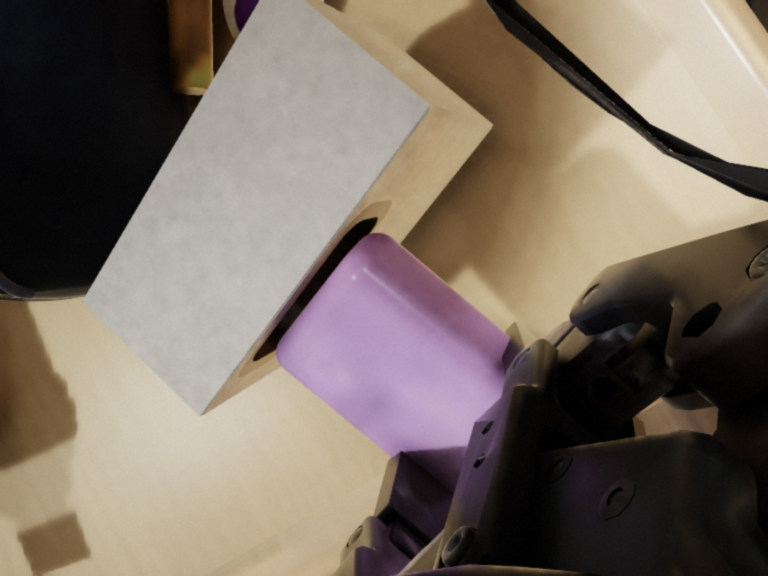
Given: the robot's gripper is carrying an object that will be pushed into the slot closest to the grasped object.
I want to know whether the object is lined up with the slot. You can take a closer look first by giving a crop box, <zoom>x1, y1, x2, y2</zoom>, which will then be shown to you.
<zoom>160, 80, 520, 440</zoom>
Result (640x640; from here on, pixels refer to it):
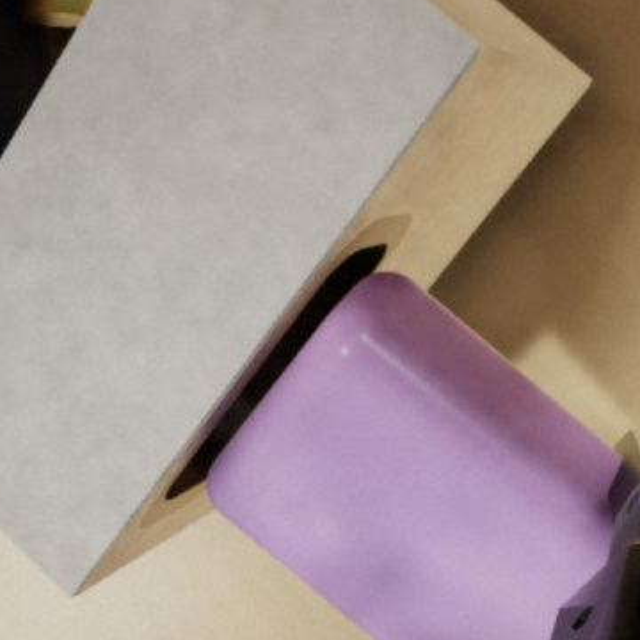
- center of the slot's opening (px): (275, 374)
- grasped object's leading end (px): (281, 377)
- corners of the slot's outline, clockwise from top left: (345, 252), (397, 240), (220, 472), (152, 510)
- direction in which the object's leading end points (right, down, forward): [-0.77, -0.64, -0.04]
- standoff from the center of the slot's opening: 2.8 mm
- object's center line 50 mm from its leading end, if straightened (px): (535, 609)
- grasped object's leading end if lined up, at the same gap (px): (288, 386)
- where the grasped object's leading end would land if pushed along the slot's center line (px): (267, 365)
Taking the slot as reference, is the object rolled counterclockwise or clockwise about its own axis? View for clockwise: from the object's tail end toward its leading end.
counterclockwise
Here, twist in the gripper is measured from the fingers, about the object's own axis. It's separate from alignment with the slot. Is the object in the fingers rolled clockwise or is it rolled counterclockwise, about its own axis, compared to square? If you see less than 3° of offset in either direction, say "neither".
counterclockwise
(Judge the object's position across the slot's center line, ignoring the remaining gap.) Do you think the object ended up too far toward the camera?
Yes
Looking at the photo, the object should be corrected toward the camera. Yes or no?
No
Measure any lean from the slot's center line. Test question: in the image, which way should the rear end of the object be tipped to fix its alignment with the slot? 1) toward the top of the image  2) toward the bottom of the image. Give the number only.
2
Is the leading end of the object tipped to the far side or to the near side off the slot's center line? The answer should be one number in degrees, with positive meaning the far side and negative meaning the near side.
-10
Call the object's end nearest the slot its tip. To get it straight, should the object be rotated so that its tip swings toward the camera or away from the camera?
Away from the camera
